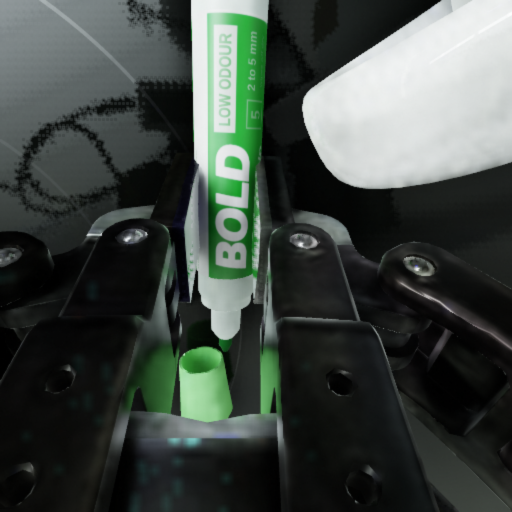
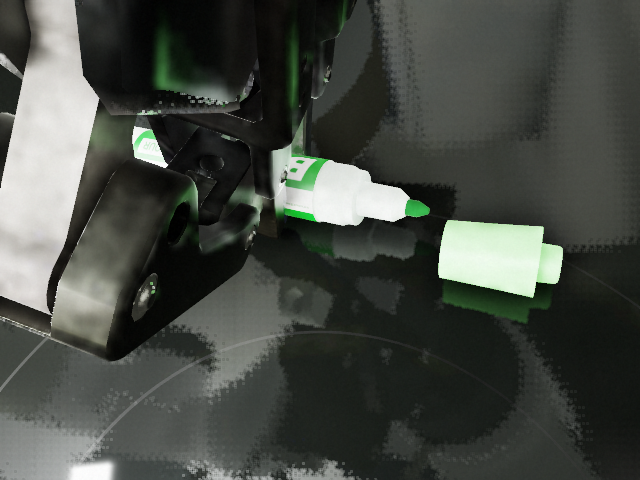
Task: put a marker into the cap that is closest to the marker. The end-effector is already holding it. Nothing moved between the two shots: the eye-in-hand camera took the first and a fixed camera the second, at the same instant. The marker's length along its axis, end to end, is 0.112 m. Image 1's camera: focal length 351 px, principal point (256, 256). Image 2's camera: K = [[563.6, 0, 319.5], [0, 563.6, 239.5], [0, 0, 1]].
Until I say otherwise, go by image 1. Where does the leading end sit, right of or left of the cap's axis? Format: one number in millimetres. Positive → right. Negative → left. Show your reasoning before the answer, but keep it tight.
Leading end at (225, 350), cap at (201, 359)
Gap along the axis ≈ 5.4 mm
Pushed straight in, it lands at (226, 364)
Its miss has a component of 24.7 px right
Scale that way ≈ 2.96 px/mm
Offset = 24.7 / 2.96 = 8.3 mm
So: +8.3
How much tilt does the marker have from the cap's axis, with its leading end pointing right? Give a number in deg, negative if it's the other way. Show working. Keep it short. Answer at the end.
Leading end at (225, 350)
50 mm back along its center line: (227, 201)
If it were straight, that would be at (213, 202)
The difference has a component of 14.2 px right
At about 3.56 px/mm, that's 14.2 / 3.56 = 4.0 mm
Its back end leans asin(4.0 / 50) = 5° that way, so its leading end points left
So: -5
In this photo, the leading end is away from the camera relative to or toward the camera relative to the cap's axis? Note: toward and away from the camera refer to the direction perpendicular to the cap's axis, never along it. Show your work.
Image 1: leading end at (225, 350), cap at (201, 359)
Image 2: leading end at (429, 211), cap at (444, 248)
Let g be the gap along the axis, d the offset away from image 1's camera, and s the offset to the right in image 1
s ≈ 8.3 mm
In image 1 it looks 1.6 mm out along the axis: 0.8 g + 0.6 d - 0.02 s = 1.6
In image 2 it looks 5.3 mm out along the axis: 0.99 g - 0.1 d - 0.06 s = 5.3
Solving: g = 5.4 mm, d = -4.3 mm
So: Toward
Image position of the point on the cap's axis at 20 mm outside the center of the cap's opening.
(195, 309)
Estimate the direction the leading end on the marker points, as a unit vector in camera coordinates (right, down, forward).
[-0.04, 0.93, 0.35]
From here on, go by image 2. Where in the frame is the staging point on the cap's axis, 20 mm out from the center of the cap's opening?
(370, 238)
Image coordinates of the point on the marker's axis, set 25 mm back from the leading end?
(342, 194)
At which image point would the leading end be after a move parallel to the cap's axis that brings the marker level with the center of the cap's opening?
(449, 213)
